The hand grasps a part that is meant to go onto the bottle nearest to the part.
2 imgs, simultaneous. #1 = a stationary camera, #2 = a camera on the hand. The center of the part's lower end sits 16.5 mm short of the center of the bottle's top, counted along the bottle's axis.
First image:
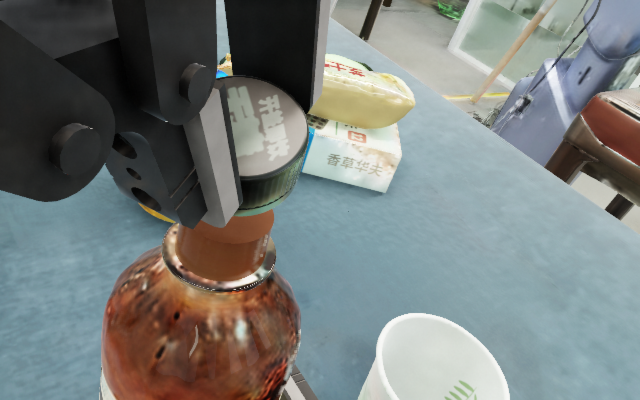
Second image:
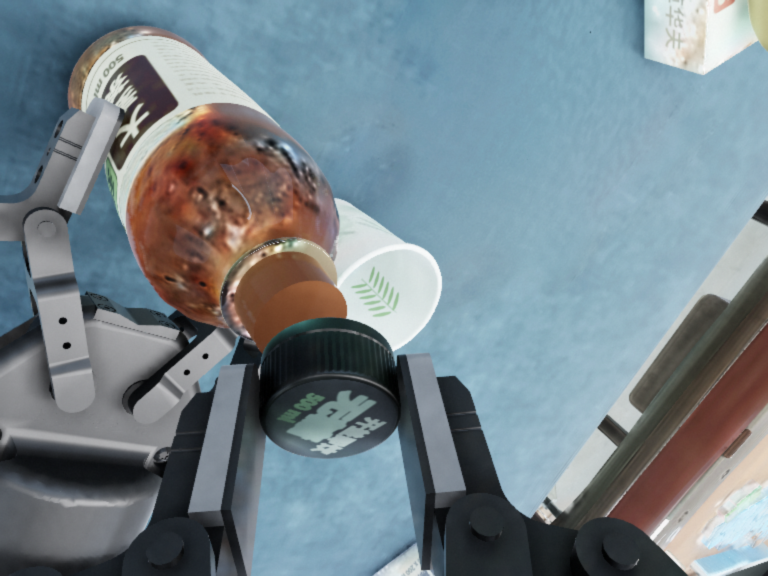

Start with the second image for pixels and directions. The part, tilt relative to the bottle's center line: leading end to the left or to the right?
Right

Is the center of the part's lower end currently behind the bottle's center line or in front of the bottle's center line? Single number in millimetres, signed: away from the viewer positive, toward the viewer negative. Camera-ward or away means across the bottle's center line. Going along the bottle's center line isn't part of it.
0.3
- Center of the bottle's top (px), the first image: x=229, y=211
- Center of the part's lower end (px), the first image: x=239, y=162
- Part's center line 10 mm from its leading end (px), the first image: x=240, y=139
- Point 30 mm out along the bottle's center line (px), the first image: x=247, y=116
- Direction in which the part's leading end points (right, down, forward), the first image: [-0.18, 0.48, 0.86]
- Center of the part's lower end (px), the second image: x=328, y=364
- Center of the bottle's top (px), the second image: x=302, y=323
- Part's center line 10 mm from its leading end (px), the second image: x=329, y=398
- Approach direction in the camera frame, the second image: [-0.46, -0.52, 0.72]
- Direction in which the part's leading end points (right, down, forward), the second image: [-0.09, -0.66, 0.75]
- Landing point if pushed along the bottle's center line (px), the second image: x=302, y=324
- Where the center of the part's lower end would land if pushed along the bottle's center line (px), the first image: x=230, y=211
